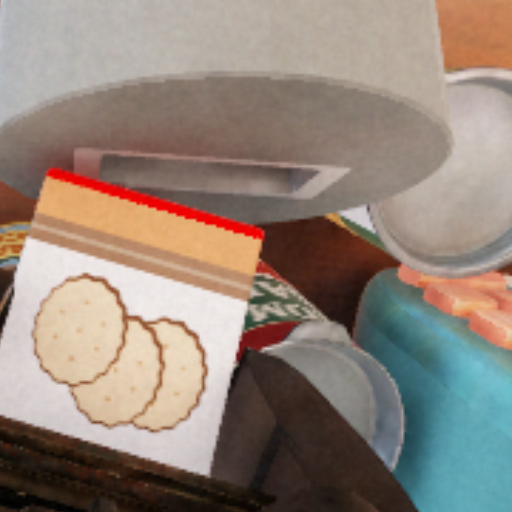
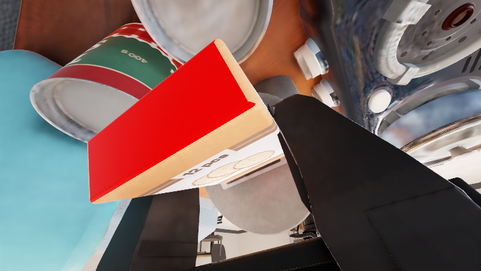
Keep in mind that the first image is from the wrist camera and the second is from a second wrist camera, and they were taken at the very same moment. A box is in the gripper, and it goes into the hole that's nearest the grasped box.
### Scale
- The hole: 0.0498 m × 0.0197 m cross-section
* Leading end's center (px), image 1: (153, 205)
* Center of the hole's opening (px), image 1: (204, 175)
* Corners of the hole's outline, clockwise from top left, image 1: (102, 153), (327, 170), (290, 194), (93, 181)
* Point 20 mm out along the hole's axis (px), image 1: (205, 261)
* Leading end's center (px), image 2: (252, 155)
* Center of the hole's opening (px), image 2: (245, 161)
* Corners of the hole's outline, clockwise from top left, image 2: (217, 162), (267, 133), (281, 161), (226, 185)
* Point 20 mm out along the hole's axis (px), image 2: (228, 165)
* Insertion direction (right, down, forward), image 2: [0.55, 0.02, 0.83]
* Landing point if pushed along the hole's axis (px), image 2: (257, 154)
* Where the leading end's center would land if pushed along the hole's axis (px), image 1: (153, 173)
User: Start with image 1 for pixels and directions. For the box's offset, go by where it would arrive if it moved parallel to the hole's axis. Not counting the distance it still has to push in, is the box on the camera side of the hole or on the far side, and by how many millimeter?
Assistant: On the camera side, 1.9 mm.
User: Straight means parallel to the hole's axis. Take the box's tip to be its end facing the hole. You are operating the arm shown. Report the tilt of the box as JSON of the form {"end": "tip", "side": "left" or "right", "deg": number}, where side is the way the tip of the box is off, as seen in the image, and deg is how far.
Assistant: {"end": "tip", "side": "right", "deg": 14}
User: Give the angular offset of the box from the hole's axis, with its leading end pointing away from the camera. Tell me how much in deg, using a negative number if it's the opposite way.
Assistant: -2
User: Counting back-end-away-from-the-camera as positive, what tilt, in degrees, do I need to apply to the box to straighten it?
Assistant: -2 degrees
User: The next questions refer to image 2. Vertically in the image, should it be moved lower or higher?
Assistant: Lower
